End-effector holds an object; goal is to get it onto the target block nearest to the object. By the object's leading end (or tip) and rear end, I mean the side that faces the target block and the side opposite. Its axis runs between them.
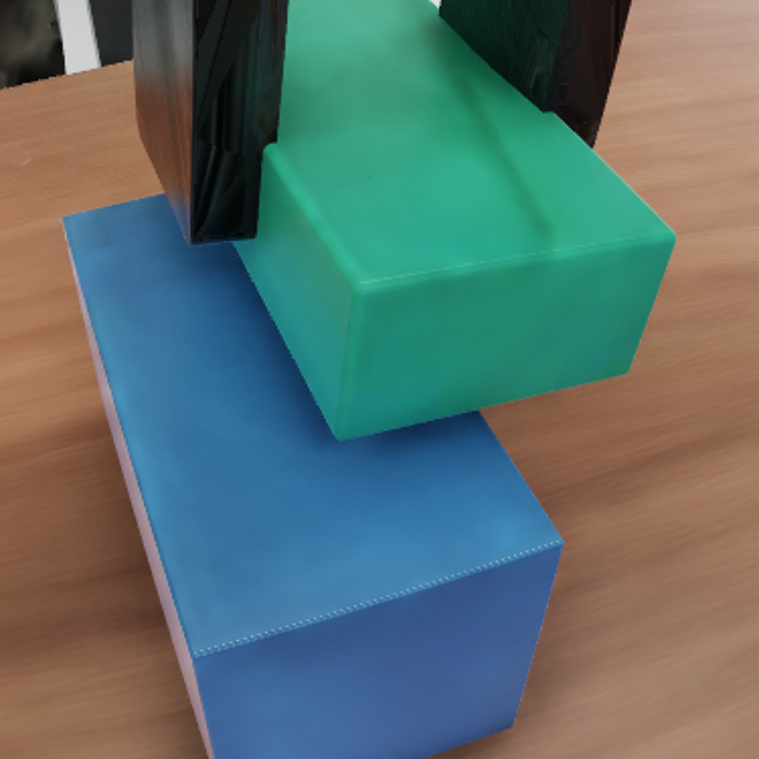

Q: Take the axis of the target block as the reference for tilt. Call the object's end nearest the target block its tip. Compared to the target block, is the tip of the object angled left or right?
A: Left.
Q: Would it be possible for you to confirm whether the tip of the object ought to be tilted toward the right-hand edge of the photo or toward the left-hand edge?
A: It ought to be tilted toward the right-hand edge.
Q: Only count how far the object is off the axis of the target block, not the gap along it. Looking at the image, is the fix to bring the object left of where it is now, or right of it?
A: The fix is to bring it left.
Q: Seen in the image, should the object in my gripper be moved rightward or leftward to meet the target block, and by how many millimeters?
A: Leftward, 8.9 mm
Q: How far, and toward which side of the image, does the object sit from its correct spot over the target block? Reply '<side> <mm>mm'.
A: right 8.9mm
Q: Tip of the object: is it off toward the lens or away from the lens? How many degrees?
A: Away from the lens, 1.8°
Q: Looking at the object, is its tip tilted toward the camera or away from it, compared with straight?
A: away
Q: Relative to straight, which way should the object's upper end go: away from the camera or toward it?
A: Its upper end should go away from the camera.
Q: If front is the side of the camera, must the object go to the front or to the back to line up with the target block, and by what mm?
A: To the front, 16.5 mm.
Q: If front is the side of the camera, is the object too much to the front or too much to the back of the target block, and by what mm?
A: Too much to the back, 16.5 mm.
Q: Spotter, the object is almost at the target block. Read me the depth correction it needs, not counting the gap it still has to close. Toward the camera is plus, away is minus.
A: +16.5 mm
